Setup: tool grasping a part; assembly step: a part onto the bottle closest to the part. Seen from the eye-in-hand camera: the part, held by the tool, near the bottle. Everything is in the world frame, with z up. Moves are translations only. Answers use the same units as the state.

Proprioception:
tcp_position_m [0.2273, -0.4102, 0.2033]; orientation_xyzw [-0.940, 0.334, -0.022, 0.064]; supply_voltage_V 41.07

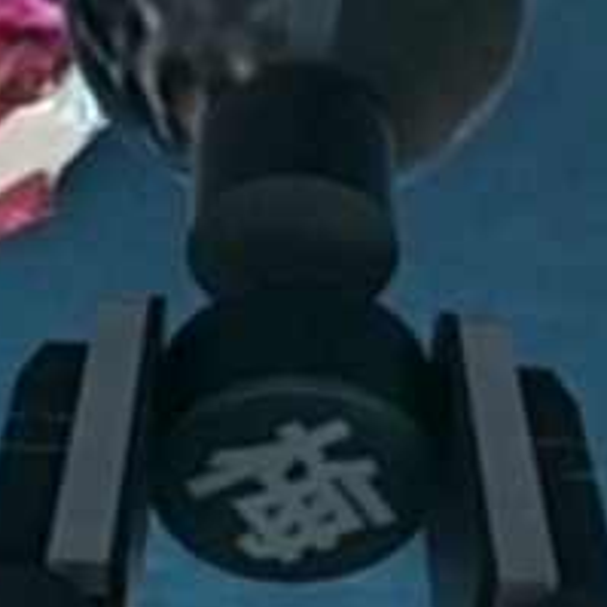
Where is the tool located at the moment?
[0.2273, -0.4102, 0.2033]
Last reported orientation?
[-0.940, 0.334, -0.022, 0.064]
